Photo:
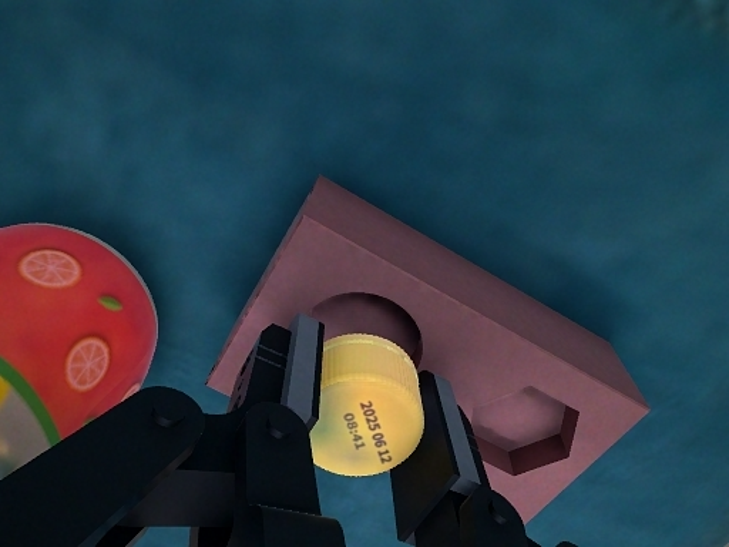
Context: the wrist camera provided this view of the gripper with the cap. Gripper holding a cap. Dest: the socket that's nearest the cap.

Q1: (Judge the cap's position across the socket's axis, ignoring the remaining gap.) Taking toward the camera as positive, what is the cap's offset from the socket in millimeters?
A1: -2.2 mm

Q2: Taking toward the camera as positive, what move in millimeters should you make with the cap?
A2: 2.2 mm

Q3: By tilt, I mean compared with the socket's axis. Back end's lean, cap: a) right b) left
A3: a

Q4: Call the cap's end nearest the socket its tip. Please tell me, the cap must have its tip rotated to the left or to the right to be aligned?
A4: To the right.

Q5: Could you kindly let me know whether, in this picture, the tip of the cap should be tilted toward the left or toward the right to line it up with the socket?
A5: The tip should be tilted toward the right.
